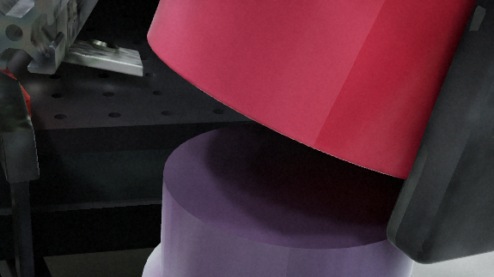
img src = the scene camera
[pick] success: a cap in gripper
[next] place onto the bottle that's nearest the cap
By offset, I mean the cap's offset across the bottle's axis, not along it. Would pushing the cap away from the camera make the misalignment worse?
Yes
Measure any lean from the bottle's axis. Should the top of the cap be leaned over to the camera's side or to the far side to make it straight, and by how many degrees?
To the camera's side, 11 degrees.
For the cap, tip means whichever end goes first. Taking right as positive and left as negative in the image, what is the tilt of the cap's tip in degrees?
-18°
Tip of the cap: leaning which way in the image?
Left
